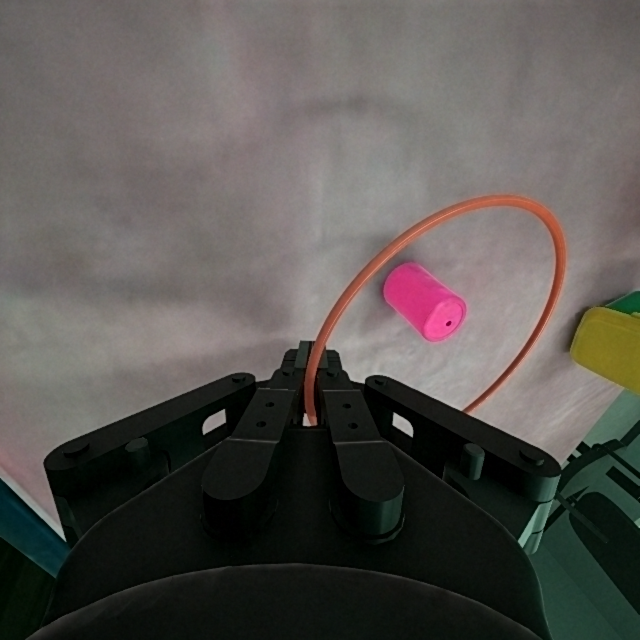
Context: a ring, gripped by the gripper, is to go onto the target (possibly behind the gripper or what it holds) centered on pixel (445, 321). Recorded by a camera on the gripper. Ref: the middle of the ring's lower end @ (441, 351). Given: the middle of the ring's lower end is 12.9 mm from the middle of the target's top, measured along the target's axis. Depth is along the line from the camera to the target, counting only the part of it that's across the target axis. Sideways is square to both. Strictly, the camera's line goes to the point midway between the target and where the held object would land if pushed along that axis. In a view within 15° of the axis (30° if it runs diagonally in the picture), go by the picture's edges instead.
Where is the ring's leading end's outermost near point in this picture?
(347, 282)
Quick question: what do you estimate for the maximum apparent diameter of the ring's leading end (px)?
317
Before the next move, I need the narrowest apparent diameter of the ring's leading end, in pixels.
176
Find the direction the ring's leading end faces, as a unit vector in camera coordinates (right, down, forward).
[-0.37, -0.51, 0.78]
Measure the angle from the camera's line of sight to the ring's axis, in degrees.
59
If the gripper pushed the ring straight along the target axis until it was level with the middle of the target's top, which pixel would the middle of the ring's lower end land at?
(425, 337)
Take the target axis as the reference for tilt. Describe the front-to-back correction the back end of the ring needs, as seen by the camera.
Leaning toward the camera
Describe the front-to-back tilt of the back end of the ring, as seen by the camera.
Leaning away from the camera
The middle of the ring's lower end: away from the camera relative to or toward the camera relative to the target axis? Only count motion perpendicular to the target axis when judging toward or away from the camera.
Toward
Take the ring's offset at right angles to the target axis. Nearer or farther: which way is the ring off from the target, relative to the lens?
Nearer
